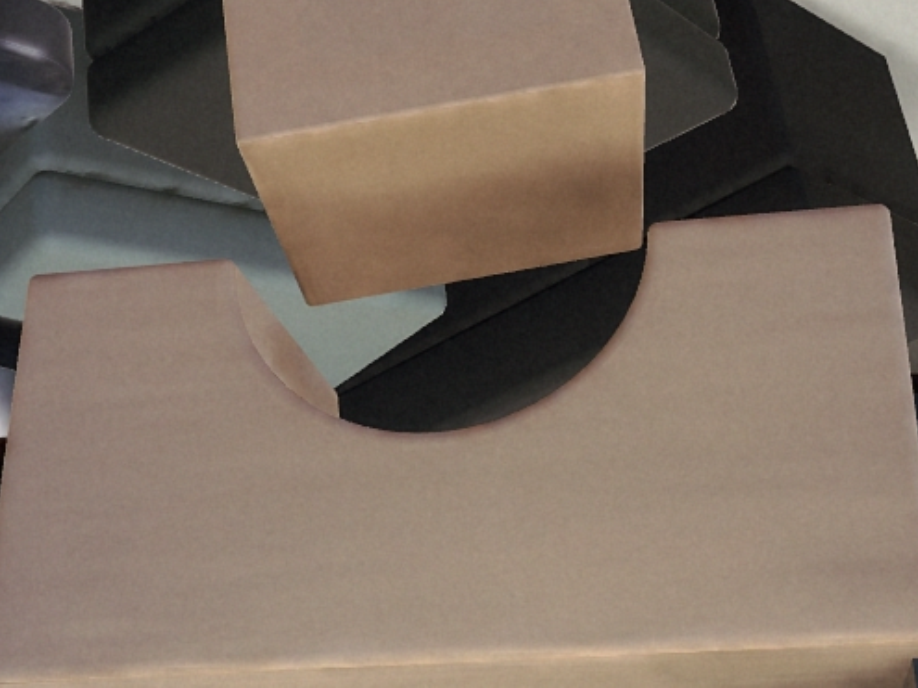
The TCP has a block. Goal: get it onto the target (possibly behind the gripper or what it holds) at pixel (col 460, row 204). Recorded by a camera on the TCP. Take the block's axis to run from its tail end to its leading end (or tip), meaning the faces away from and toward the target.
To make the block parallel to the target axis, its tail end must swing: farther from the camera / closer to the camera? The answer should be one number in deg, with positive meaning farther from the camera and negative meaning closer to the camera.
-0.6

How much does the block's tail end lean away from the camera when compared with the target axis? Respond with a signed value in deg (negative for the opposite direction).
0.6

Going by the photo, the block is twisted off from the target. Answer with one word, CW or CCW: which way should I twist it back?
CW

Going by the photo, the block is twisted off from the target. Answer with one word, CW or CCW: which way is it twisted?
CCW

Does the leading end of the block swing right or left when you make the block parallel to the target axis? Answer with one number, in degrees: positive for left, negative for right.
8.6

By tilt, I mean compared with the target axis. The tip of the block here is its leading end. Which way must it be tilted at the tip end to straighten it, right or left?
left

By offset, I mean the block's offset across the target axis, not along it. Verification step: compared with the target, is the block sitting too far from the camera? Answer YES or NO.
YES

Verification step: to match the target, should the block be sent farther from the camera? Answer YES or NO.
NO

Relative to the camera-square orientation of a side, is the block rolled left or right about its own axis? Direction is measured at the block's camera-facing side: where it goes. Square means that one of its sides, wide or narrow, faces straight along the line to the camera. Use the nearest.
Left

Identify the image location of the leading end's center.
(479, 315)

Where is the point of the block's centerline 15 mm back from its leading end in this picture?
(479, 508)

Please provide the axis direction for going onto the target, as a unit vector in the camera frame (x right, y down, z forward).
[-0.16, -0.87, 0.47]

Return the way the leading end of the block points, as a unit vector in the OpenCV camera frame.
[-0.01, -0.89, 0.46]

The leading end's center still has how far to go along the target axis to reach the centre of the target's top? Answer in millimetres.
7.9 mm

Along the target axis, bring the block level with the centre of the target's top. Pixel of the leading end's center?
(464, 224)

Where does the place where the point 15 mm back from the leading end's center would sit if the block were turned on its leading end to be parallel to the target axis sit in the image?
(510, 504)
